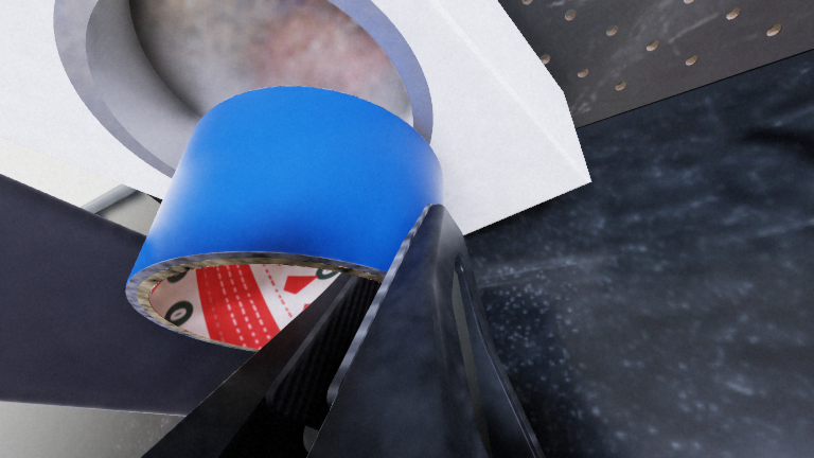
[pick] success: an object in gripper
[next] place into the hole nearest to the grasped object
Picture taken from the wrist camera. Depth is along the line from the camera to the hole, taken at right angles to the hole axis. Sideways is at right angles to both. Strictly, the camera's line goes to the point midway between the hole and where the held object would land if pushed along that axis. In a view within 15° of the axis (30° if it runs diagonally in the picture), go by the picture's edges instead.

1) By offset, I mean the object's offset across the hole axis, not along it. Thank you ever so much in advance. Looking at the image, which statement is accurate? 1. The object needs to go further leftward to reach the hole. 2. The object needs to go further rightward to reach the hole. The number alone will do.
1
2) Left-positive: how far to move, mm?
20.4 mm
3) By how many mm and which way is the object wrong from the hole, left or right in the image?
20.4 mm right
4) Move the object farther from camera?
No
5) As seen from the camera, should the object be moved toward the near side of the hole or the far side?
near
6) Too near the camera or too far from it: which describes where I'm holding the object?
Too far from it.
